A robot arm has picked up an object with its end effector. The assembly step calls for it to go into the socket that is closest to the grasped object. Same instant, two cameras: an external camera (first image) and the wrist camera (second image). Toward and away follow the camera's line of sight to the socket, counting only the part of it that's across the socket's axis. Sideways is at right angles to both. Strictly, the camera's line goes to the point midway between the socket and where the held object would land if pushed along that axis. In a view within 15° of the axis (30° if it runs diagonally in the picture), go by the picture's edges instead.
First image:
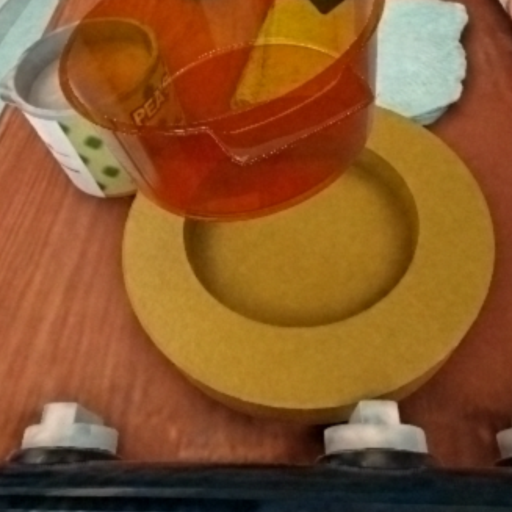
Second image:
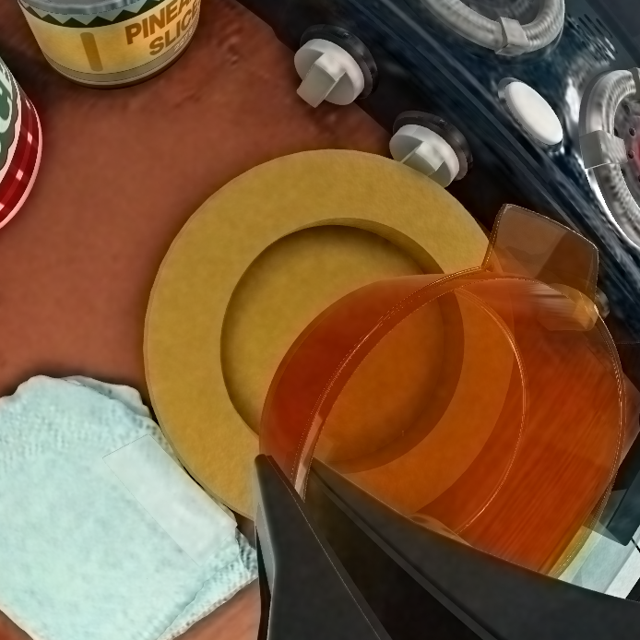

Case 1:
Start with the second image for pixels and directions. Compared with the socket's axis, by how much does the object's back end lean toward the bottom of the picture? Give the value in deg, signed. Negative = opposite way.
2
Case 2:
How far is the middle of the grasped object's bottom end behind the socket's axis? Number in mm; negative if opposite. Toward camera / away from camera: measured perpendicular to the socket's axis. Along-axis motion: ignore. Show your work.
The second image: leading end at (411,430), socket at (352,348)
The first image: leading end at (244,119), socket at (296,215)
Let g be the gap along the axis, d the offset away from the second image's camera, and s the offset downward in the second image
s ≈ 16.7 mm
In the second image it looks 20.5 mm out along the axis: 0.34 g + 0.93 d - 0.14 s = 20.5
In the first image it looks 33.3 mm out along the axis: 0.57 g - 0.19 d + 0.8 s = 33.3
Solving: g = 38.5 mm, d = 10.5 mm
=> 10.5
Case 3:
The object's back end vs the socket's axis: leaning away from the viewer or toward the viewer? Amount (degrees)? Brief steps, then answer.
Leading end at (411,430)
30 mm back along its center line: (477,469)
If it were straight, that would be at (471,461)
The difference has a component of 8.4 px away from the viewer
At about 3.58 px/mm, that's 8.4 / 3.58 = 2.3 mm
Its back end leans asin(2.3 / 30) = 4° that way, so its leading end points toward the viewer
=> 4° away
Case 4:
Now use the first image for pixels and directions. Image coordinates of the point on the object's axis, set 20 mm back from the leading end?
(228,68)
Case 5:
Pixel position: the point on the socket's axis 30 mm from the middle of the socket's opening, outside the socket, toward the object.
(291,163)
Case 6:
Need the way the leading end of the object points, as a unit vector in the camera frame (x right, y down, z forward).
[0.23, 0.58, 0.78]
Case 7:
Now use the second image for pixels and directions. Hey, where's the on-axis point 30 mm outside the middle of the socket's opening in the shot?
(388,356)
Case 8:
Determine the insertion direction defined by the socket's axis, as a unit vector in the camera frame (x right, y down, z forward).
[-0.30, -0.01, 0.95]
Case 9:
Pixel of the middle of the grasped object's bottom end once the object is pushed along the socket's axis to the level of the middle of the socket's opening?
(361,404)
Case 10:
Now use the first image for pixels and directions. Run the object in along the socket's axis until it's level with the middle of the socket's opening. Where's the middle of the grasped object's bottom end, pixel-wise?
(258,190)
